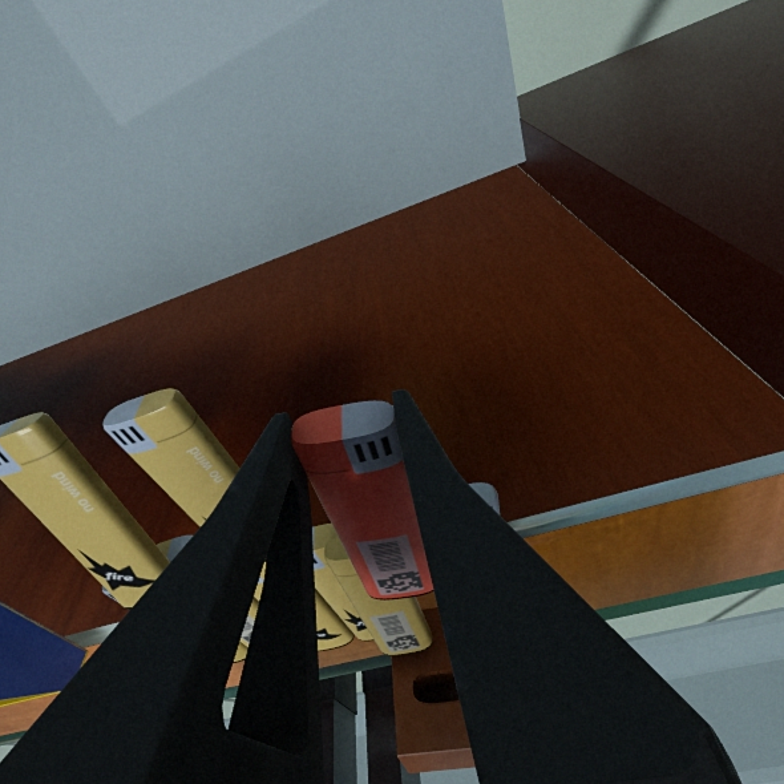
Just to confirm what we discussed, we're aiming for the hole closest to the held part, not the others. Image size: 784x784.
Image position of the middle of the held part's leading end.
(402, 582)
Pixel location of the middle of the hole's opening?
(442, 685)
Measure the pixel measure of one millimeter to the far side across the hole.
2.6
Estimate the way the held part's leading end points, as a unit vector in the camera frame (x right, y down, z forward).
[0.22, 0.72, 0.66]
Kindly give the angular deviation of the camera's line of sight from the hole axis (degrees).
19 degrees
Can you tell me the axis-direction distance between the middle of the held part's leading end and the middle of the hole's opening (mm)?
82.9 mm
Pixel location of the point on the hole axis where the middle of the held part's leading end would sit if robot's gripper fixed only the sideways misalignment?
(406, 591)
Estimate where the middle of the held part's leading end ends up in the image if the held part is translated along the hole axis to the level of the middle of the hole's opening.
(439, 677)
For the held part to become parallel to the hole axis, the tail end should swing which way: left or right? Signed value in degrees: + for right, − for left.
0
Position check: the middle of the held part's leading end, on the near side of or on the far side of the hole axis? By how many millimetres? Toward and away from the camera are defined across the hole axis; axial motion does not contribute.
far side, 3.6 mm
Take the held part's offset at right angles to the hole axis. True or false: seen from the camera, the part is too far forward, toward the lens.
False
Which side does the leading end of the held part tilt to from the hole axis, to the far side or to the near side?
far side
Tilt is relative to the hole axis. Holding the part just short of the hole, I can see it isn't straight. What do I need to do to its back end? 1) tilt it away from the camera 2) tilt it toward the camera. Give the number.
1
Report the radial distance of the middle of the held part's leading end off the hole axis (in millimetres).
3.6 mm
